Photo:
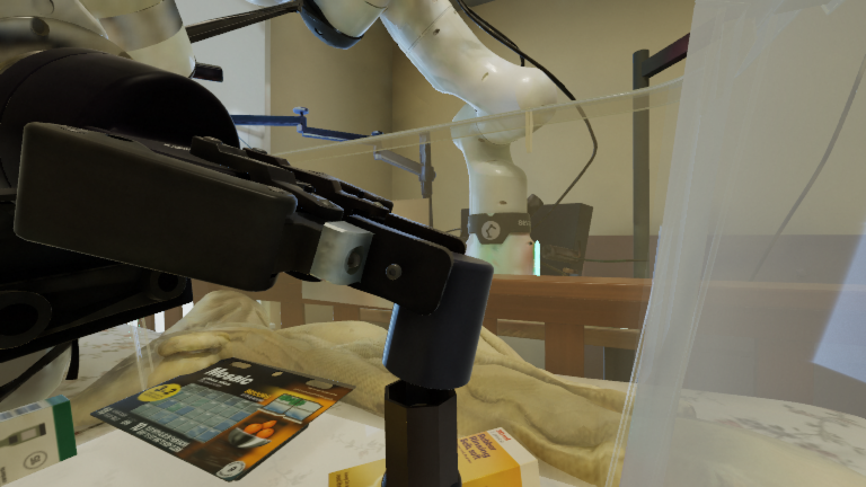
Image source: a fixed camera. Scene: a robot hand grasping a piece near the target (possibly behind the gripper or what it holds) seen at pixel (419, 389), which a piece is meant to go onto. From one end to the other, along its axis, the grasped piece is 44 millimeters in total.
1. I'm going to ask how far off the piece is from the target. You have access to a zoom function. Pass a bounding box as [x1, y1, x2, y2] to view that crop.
[350, 260, 520, 430]
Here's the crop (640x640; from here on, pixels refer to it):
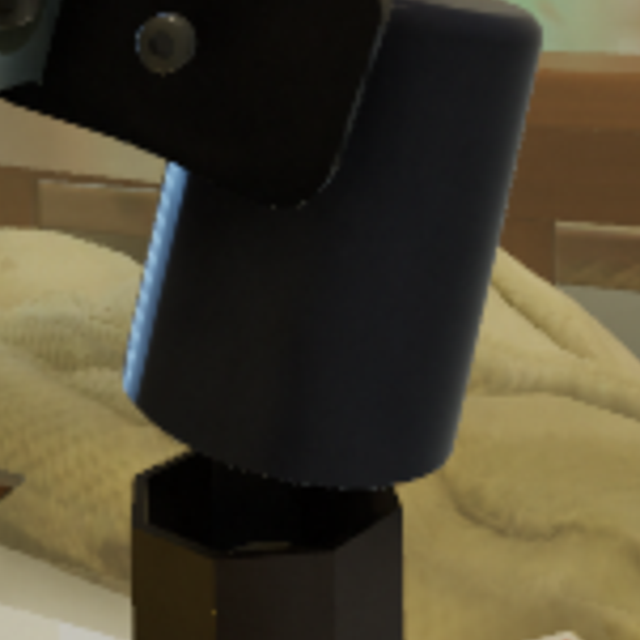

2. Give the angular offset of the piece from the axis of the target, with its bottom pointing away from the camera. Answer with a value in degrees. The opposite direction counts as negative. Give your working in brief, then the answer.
If it were straight, the piece would be seen about 69° from end-on
It's seen about 67° from end-on
Its top leans 69 - 67 = 2° toward the camera, so its bottom points away from the camera
=> 2

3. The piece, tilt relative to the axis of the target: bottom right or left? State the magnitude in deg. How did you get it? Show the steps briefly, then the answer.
Bottom at (288, 399)
20 mm back along its center line: (329, 210)
If it were straight, that would be at (284, 203)
The difference has a component of 44.3 px right
At about 9.86 px/mm, that's 44.3 / 9.86 = 4.5 mm
Its top leans asin(4.5 / 20) = 13° that way, so its bottom points left
=> Left, 13°

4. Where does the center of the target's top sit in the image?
(262, 490)

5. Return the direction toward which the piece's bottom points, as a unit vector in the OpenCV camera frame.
[-0.21, 0.98, 0.06]

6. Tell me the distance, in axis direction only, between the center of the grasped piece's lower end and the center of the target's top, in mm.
9.6 mm

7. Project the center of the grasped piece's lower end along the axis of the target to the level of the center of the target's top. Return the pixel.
(289, 494)

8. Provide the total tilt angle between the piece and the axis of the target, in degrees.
13°
